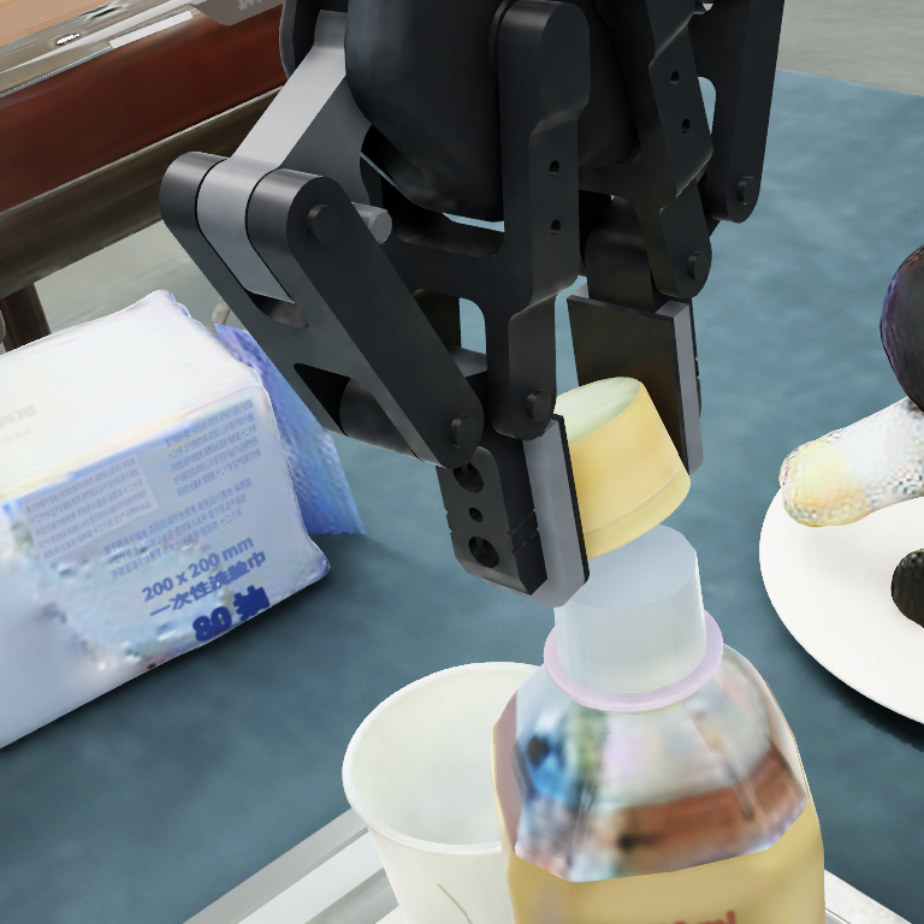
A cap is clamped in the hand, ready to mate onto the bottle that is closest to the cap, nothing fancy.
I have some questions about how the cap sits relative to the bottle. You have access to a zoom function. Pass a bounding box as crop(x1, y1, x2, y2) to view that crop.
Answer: crop(500, 420, 780, 700)
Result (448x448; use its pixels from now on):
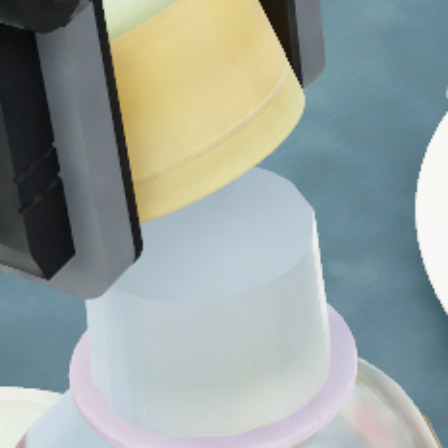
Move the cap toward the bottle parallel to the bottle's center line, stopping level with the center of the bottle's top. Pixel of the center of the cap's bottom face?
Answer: (185, 222)
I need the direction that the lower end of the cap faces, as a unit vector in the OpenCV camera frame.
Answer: [0.45, 0.85, 0.27]
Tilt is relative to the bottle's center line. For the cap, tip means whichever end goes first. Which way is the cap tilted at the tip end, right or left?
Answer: Right
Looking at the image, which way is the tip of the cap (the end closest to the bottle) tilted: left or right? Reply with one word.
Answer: right
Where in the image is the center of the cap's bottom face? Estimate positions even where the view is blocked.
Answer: (176, 156)
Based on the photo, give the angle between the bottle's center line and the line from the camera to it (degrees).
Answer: 54°
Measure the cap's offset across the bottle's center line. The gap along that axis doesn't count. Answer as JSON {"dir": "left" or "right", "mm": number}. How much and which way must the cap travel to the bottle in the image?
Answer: {"dir": "right", "mm": 1}
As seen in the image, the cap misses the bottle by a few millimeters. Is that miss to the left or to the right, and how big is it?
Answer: To the left, 1 mm
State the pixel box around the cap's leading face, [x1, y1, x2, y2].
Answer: [50, 82, 306, 234]
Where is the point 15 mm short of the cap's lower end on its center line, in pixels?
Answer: (119, 44)
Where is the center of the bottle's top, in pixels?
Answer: (197, 229)
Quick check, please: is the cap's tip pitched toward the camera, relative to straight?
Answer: Yes
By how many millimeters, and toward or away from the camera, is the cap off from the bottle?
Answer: 2 mm away from the camera.
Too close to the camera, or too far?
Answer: Too far.
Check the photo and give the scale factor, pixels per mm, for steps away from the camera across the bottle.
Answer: 5.1
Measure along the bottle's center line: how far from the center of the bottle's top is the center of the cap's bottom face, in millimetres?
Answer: 9 mm
